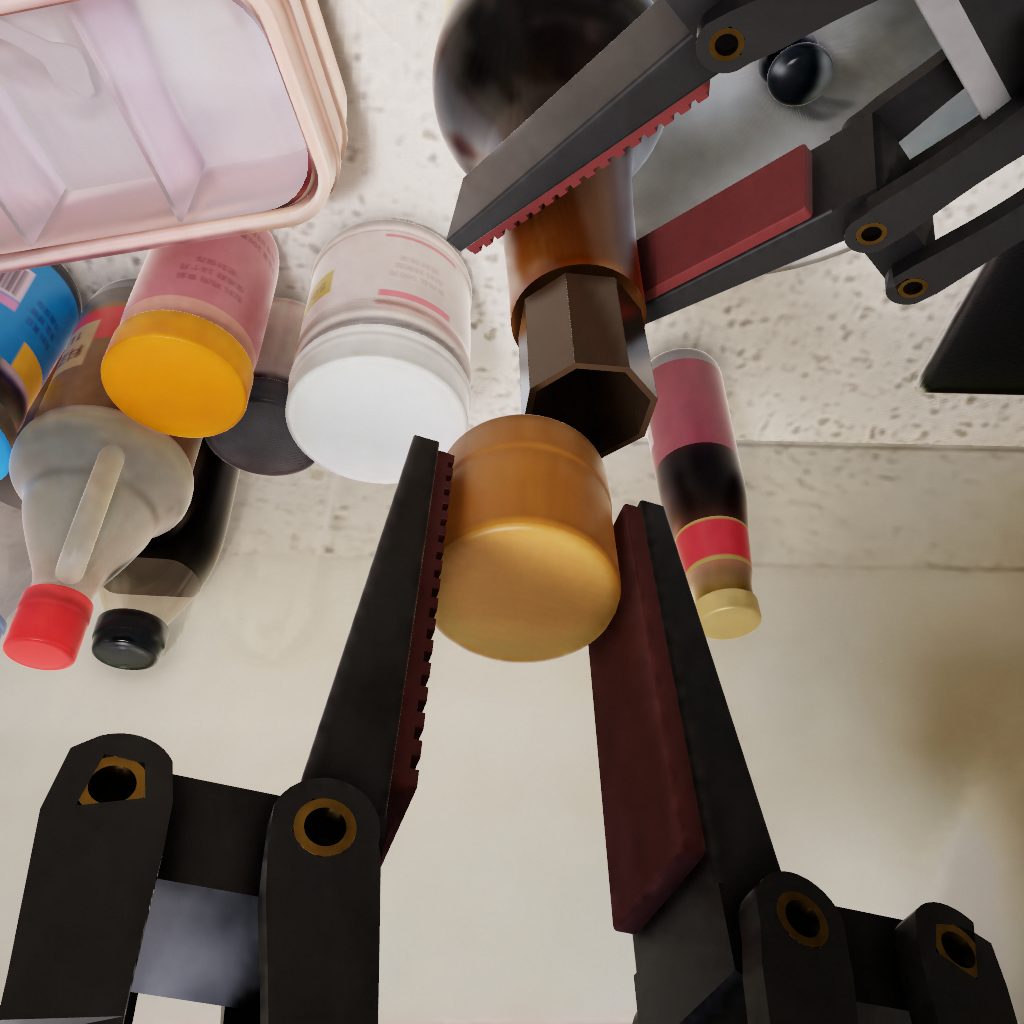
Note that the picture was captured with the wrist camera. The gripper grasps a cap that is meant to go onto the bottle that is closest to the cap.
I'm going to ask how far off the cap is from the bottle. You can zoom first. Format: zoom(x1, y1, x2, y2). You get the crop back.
zoom(250, 340, 750, 840)
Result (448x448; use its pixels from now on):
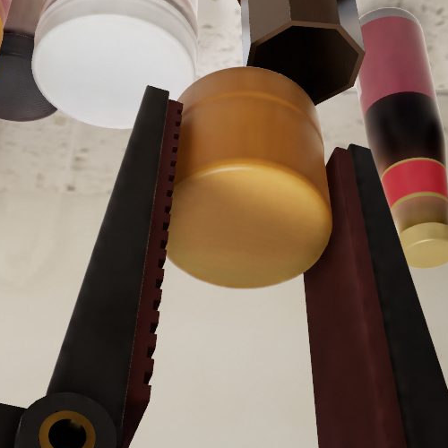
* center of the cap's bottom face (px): (244, 129)
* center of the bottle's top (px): (303, 66)
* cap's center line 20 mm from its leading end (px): (243, 189)
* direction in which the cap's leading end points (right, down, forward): [0.02, -0.63, 0.78]
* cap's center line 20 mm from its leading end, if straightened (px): (247, 203)
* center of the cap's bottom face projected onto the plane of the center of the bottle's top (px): (242, 76)
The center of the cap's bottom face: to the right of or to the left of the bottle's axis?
left
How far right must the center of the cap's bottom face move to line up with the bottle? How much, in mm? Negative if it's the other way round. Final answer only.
14.2
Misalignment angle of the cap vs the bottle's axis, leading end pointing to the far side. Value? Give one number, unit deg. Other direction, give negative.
13
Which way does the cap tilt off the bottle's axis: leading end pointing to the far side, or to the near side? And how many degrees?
13° to the far side
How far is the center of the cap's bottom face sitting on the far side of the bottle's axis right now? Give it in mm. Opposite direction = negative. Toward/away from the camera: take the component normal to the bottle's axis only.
1.6
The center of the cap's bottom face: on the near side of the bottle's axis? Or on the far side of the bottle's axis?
far side
